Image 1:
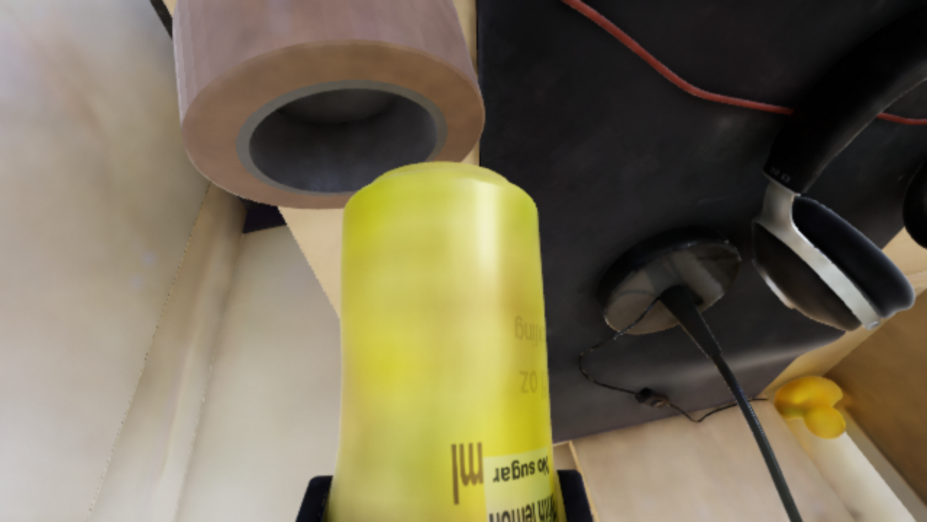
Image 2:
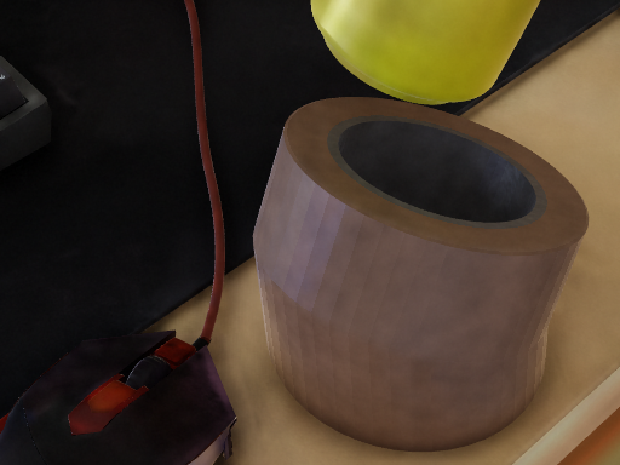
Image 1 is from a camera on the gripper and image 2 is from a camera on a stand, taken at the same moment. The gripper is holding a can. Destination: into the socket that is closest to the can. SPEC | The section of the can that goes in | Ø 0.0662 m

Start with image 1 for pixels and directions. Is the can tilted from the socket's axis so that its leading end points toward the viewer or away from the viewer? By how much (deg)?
0°
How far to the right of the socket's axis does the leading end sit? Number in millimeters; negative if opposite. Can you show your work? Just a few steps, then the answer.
Leading end at (441,196), socket at (349,150)
Gap along the axis ≈ 27.1 mm
Pushed straight in, it lands at (425,129)
Its miss has a component of 78.1 px to the right
Scale that way ≈ 2.73 px/mm
Offset = 78.1 / 2.73 = 28.6 mm
So: 28.6
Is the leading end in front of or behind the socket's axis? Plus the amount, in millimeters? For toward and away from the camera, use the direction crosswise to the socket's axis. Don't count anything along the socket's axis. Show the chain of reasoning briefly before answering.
Image 1: leading end at (441,196), socket at (349,150)
Image 2: leading end at (391,56), socket at (437,169)
Let g be the gap along the axis, d the offset away from image 1's camera, and s the offset to the right in image 1
s ≈ 28.6 mm
In image 1 it looks 19.4 mm out along the axis: 0.86 g + 0.52 d - 0.05 s = 19.4
In image 2 it looks -26.1 mm across the axis (right is positive): 0.57 d - 0.82 s = -26.1
Solving: g = 27.0 mm, d = -4.6 mm
So: 4.6 mm in front
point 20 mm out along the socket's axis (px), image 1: (359,199)
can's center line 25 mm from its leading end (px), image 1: (442,264)
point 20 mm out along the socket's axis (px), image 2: (456,114)
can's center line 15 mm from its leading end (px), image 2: (412,20)
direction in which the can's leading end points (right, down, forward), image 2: [-0.40, 0.72, 0.57]
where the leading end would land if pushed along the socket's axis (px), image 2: (368,129)
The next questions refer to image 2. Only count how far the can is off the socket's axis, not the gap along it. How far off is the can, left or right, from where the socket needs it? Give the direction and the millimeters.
25.8 mm left
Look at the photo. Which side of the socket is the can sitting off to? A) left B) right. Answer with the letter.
A
